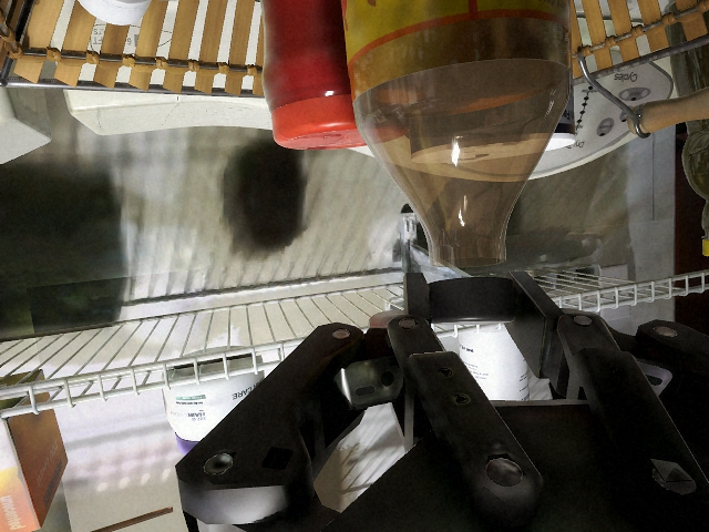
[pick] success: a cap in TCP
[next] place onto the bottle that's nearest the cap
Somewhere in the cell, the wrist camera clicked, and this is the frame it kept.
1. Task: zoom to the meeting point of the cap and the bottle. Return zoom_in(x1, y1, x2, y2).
zoom_in(380, 200, 520, 340)
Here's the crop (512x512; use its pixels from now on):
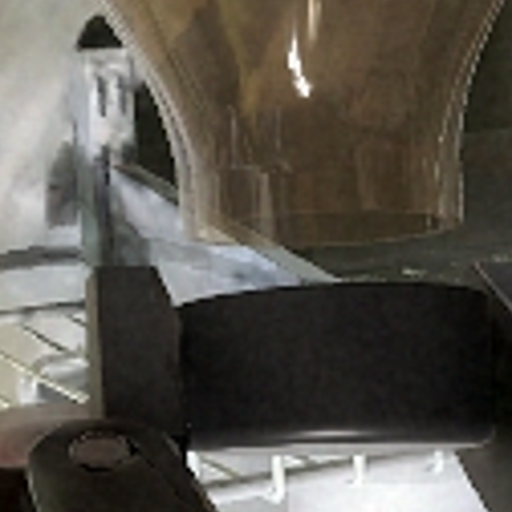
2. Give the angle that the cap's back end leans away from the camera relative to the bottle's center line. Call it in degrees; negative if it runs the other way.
-18
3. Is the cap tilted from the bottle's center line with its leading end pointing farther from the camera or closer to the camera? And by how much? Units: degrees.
18° farther
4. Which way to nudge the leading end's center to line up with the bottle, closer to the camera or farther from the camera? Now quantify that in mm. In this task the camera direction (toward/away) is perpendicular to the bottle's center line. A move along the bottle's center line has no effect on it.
Hard to tell from this view: somewhere between 8 mm closer and 5 mm farther. A closer look or another angle would help.
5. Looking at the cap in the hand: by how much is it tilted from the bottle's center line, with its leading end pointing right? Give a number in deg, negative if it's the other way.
-1
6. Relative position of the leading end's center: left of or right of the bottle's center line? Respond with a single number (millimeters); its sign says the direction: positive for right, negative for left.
0
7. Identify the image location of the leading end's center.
(323, 304)
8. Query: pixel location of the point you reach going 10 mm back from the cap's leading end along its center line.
(330, 407)
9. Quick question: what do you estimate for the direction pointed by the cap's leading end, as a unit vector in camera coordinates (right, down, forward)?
[-0.02, -0.98, 0.18]
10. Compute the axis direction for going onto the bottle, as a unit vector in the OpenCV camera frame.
[-0.08, -0.99, -0.13]
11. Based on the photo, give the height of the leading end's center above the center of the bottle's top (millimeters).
7
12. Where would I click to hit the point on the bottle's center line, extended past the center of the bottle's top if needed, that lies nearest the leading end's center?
(324, 302)
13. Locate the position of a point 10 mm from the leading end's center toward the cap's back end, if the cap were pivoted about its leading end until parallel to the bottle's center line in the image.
(328, 404)
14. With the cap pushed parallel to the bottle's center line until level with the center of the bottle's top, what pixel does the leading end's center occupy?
(319, 228)
